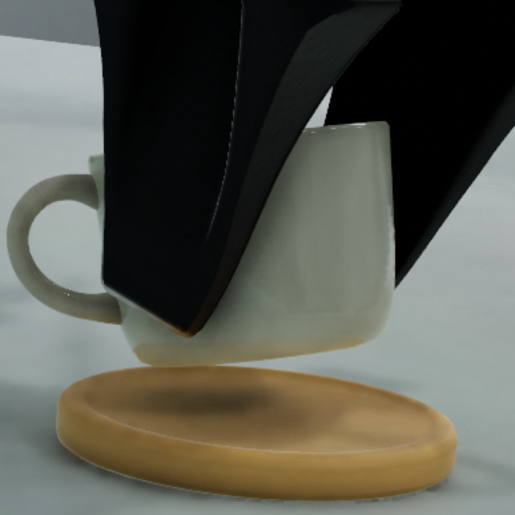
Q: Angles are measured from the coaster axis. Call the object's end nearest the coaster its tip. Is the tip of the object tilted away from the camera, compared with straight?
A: No

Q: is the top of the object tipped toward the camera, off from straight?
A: no

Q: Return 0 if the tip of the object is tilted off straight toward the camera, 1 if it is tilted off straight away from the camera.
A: 0

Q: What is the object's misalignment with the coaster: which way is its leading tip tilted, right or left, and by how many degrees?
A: Right, 10 degrees

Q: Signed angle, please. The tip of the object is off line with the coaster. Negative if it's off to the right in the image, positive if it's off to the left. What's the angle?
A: -10°

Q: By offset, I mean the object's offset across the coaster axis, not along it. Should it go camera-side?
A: Yes.

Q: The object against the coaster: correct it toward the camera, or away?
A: toward the camera

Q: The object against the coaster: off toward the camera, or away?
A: away
